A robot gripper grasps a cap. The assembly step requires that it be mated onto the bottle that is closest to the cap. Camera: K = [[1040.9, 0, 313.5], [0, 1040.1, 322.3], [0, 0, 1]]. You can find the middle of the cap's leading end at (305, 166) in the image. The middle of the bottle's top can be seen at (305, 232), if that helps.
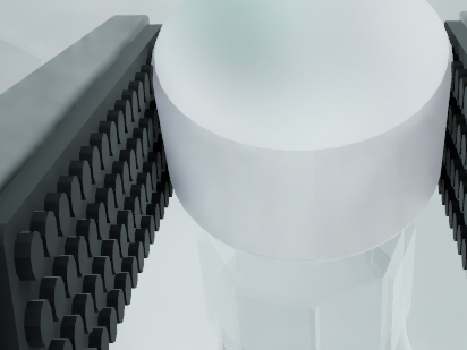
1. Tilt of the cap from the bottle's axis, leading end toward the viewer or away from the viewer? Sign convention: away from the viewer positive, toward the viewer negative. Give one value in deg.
7

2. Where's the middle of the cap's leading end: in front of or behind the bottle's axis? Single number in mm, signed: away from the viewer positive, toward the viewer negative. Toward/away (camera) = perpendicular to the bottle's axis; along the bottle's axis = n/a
2.7

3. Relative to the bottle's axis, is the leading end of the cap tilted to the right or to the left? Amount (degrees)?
0 degrees

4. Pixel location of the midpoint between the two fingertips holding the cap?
(305, 104)

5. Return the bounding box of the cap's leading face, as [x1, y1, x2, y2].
[173, 77, 438, 269]

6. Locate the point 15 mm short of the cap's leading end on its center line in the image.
(302, 70)

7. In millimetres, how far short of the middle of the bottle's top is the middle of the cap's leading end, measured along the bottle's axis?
8.6 mm

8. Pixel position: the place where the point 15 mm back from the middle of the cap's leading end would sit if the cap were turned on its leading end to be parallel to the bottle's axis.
(302, 61)

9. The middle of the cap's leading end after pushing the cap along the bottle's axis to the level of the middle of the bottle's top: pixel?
(306, 218)
